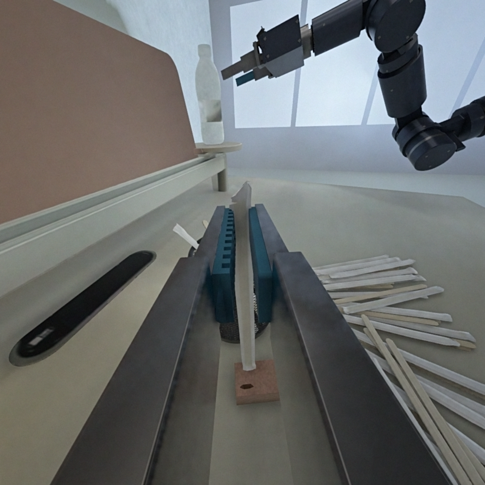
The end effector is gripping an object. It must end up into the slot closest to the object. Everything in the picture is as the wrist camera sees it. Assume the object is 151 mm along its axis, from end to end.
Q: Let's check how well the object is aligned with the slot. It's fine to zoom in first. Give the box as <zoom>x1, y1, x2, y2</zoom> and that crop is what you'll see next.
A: <zoom>200, 330, 300, 430</zoom>
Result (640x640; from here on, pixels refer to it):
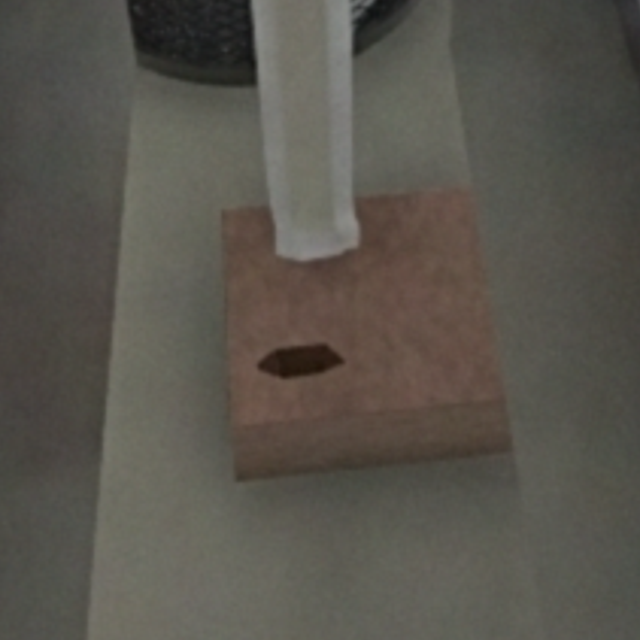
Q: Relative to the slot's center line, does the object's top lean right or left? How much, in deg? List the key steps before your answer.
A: Leading end at (316, 249)
50 mm back along its center line: (304, 17)
If it were straight, that would be at (311, 14)
The difference has a component of 7.2 px left
At about 9.48 px/mm, that's 7.2 / 9.48 = 0.8 mm
Its top leans asin(0.8 / 50) = 1° that way, so its leading end points right
Answer: left, 1°
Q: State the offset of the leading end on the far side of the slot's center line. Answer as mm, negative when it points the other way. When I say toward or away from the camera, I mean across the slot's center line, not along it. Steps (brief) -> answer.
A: Leading end at (316, 249), slot at (300, 360)
Gap along the axis ≈ 17.4 mm
Pushed straight in, it lands at (318, 313)
Its miss has a component of 46.7 px to the far side
Scale that way ≈ 8.66 px/mm
Offset = 46.7 / 8.66 = 5.4 mm
Answer: +5.4
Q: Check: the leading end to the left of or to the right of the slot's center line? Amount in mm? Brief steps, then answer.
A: Leading end at (316, 249), slot at (300, 360)
Gap along the axis ≈ 17.4 mm
Pushed straight in, it lands at (318, 313)
Its miss has a component of 18.7 px right
Scale that way ≈ 7.53 px/mm
Offset = 18.7 / 7.53 = 2.5 mm
Answer: right, 2.5 mm
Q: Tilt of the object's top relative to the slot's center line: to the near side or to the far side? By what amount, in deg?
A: 0°
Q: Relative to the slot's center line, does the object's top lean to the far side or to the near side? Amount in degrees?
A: 0°
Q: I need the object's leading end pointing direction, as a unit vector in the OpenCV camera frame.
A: [0.04, 0.84, 0.54]
